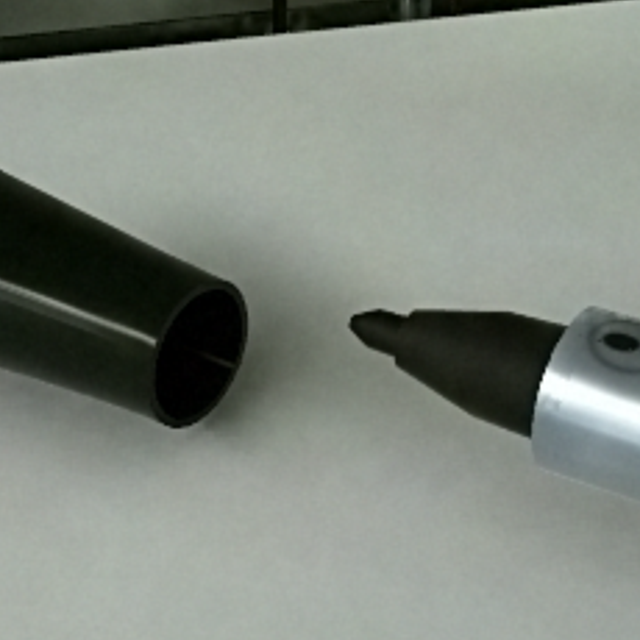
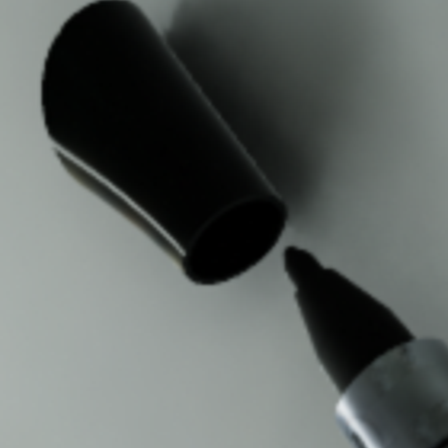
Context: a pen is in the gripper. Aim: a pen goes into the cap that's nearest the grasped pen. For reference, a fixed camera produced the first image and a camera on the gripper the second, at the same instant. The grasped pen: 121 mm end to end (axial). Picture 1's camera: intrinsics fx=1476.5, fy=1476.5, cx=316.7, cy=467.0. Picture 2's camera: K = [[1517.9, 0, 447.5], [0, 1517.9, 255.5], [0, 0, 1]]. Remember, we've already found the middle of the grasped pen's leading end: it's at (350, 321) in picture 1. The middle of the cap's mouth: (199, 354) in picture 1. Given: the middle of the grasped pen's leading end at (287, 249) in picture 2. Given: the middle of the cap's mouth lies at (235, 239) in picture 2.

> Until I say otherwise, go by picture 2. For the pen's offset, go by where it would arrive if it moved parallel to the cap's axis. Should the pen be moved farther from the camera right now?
Yes

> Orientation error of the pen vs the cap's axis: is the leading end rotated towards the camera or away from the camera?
Away

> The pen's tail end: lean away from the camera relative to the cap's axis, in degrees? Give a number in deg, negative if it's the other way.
-4
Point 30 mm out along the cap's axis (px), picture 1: (459, 466)
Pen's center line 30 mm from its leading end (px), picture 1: (635, 409)
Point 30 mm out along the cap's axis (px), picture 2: (367, 406)
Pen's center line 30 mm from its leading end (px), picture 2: (424, 427)
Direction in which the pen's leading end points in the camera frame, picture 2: [-0.56, -0.66, 0.51]
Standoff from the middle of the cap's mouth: 11 mm
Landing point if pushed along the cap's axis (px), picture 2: (237, 187)
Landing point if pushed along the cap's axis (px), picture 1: (258, 284)
